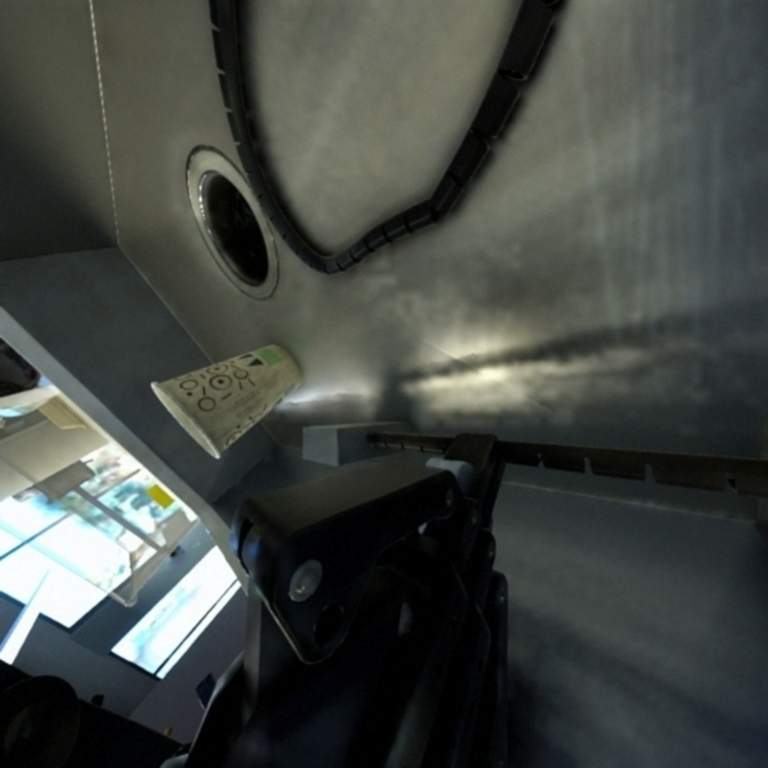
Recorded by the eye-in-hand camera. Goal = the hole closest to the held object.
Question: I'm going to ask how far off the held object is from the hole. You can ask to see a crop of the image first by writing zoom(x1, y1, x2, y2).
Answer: zoom(340, 390, 440, 490)
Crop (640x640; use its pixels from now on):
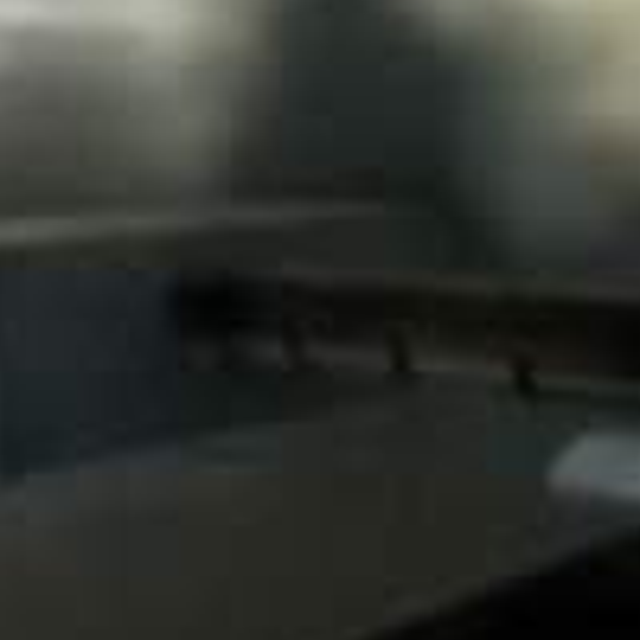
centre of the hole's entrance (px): (204, 311)
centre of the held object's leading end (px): (228, 311)
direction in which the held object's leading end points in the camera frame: [-0.71, 0.10, 0.70]
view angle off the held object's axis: 43 degrees
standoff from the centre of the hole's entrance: 1.1 mm
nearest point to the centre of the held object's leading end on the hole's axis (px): (210, 312)
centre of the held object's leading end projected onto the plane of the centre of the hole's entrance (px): (222, 311)
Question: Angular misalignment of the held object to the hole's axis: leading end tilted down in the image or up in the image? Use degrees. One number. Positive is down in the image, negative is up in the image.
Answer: -1
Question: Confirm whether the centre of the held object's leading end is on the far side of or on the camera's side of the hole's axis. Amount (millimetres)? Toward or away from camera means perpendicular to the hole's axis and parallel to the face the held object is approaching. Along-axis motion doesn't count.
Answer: 3.0 mm to the far side
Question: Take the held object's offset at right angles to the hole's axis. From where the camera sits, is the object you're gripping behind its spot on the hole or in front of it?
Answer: Behind
